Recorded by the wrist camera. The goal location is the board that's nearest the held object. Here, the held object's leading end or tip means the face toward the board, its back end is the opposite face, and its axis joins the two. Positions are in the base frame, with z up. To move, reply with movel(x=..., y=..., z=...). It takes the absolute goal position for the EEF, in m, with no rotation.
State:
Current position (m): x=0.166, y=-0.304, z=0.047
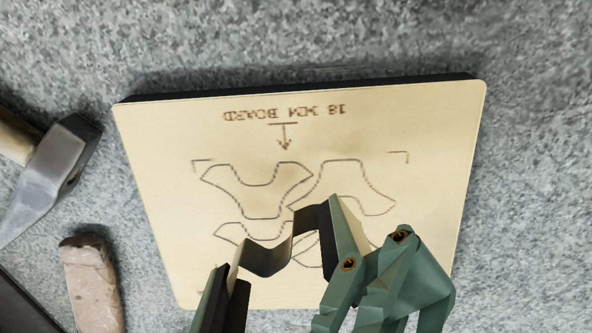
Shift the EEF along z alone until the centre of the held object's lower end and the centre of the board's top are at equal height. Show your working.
Now at x=0.166, y=-0.304, z=0.047
Move by x=0.000, y=0.000, z=-0.028
x: 0.166 + 0.000 = 0.166
y: -0.304 + 0.000 = -0.304
z: 0.047 - 0.028 = 0.019
Answer: movel(x=0.166, y=-0.304, z=0.019)
